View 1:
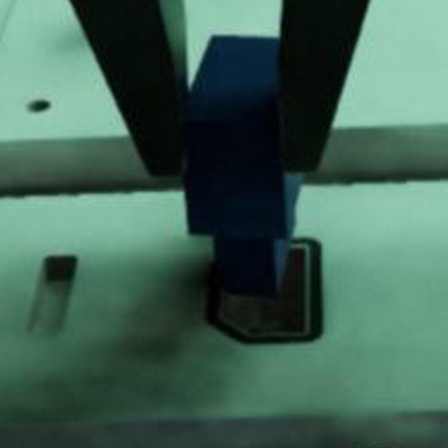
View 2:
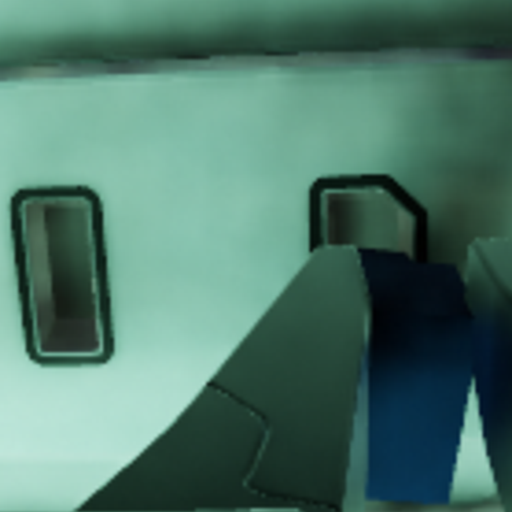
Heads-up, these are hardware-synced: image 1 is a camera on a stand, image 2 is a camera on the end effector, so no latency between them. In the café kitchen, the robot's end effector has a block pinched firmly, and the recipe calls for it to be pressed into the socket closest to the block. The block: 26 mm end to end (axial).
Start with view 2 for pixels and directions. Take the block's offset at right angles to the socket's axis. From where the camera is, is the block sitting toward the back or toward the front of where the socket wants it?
back
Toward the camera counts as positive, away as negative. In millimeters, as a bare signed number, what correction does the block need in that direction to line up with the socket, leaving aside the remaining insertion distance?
6
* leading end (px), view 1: (256, 257)
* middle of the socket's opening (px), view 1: (265, 288)
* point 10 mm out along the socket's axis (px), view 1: (260, 220)
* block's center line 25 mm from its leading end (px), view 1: (245, 85)
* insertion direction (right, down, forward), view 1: [0.05, 0.88, 0.47]
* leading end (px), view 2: (380, 315)
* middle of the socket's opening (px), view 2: (369, 266)
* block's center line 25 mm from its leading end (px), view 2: (405, 405)
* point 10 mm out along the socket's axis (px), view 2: (378, 297)
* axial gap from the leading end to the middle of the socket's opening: 1 mm
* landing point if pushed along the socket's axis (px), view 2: (379, 312)
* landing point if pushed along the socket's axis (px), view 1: (256, 262)
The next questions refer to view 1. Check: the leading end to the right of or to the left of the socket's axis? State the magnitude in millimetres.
left, 1 mm
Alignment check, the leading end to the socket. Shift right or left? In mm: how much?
right, 1 mm
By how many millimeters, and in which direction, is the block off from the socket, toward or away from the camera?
6 mm away from the camera
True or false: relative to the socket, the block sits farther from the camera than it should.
True
